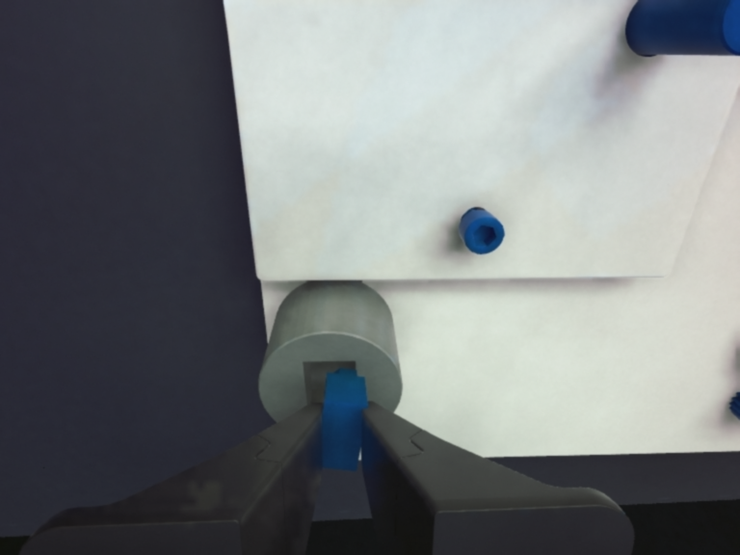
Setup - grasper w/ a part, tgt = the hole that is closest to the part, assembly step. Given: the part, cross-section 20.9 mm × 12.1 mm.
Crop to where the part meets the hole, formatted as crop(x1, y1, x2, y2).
crop(210, 290, 430, 510)
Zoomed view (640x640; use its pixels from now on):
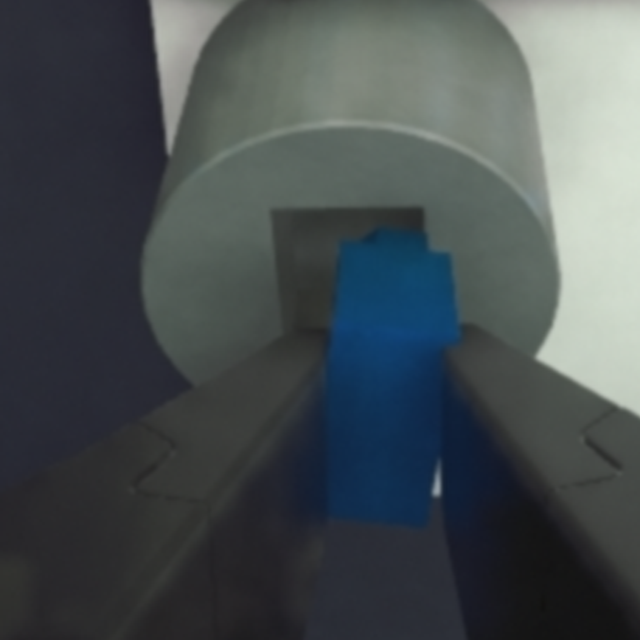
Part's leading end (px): (382, 295)
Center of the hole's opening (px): (352, 295)
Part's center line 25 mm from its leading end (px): (382, 419)
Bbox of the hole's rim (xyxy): [270, 206, 427, 378]
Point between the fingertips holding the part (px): (395, 357)
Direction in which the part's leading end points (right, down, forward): [-0.06, -0.23, 0.97]
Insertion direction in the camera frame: [-0.04, -0.47, 0.88]
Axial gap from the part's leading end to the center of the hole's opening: 0.27 cm
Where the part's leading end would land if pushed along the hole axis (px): (383, 279)

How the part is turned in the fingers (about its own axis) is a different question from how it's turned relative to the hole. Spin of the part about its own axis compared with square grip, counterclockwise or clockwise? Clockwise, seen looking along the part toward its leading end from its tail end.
Clockwise

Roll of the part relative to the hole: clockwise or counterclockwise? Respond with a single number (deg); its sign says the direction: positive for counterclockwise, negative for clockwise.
-9.9

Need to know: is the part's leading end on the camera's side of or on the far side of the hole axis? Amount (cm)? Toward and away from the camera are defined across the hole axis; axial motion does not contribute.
Camera's side, 0.27 cm

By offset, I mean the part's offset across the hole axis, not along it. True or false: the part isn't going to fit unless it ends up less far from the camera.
False

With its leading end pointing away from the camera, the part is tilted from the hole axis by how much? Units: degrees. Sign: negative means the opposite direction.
15.0

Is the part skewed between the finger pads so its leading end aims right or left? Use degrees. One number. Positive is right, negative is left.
-0.2
